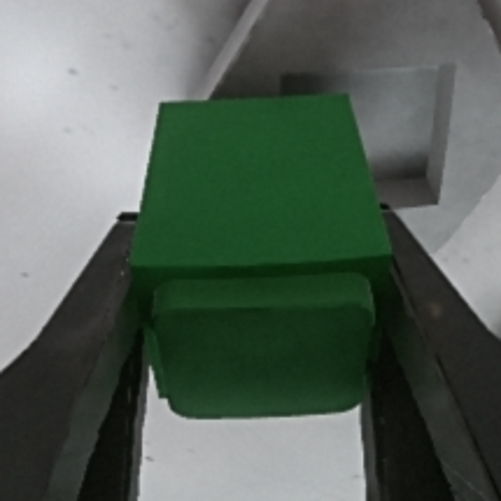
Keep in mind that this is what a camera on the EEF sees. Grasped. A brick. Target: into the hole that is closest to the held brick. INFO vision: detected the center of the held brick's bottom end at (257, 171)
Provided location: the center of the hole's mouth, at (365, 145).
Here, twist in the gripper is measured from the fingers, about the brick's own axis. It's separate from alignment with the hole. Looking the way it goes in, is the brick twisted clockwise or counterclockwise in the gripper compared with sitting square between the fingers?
It's twisted counterclockwise in the gripper.

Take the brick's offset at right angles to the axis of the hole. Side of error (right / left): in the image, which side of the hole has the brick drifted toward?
Left

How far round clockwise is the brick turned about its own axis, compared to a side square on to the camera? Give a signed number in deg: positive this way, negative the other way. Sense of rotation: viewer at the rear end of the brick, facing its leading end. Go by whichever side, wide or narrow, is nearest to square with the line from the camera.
0

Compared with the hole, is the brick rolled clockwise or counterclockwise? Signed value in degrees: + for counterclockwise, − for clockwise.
1

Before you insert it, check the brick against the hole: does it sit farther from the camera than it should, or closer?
Closer

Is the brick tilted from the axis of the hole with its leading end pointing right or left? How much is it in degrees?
right, 1°

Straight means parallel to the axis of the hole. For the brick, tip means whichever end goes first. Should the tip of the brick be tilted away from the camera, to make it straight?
Yes

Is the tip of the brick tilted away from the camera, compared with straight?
No

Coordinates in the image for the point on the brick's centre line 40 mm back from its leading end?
(264, 351)

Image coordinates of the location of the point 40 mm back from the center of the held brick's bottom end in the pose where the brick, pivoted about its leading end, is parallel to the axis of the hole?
(265, 338)

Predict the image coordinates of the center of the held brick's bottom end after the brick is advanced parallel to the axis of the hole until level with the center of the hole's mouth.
(255, 144)

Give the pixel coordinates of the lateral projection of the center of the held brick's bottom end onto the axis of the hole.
(374, 171)

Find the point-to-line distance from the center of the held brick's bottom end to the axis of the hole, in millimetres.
21 mm
